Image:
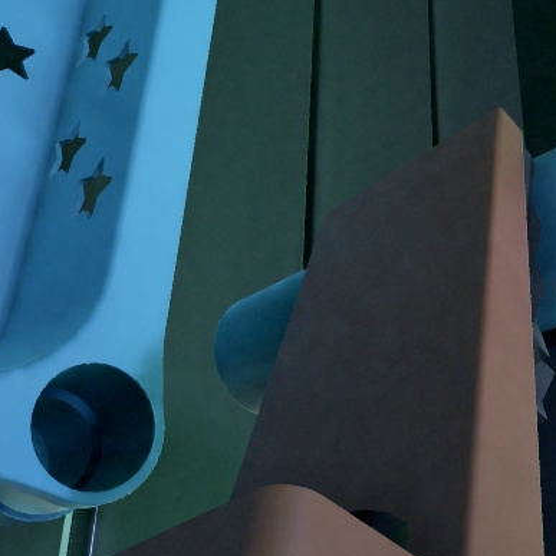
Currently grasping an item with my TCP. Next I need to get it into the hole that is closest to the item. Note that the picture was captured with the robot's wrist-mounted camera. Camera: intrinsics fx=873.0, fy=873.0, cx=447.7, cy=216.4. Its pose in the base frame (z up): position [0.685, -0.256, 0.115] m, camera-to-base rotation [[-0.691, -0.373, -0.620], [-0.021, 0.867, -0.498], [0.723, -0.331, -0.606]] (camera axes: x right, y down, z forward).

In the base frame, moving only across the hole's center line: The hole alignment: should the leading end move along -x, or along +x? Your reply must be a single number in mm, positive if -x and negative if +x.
-10

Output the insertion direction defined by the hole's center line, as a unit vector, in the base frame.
[0.00, 0.00, -1.00]

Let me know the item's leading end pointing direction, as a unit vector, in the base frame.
[0.09, 0.06, -0.99]

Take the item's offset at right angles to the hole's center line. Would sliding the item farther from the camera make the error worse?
Yes

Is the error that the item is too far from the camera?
Yes

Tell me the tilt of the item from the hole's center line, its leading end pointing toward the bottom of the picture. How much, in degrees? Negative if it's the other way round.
0

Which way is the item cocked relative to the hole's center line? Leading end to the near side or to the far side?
Near side

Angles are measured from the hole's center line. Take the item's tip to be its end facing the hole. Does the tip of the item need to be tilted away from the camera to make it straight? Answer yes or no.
yes
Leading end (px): [257, 358]
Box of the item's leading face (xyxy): [209, 301, 302, 418]
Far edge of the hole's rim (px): [151, 404]
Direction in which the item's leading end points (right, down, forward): [-0.78, 0.35, 0.52]
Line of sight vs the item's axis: 44°
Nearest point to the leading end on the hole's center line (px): [187, 390]
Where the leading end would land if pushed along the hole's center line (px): [165, 395]
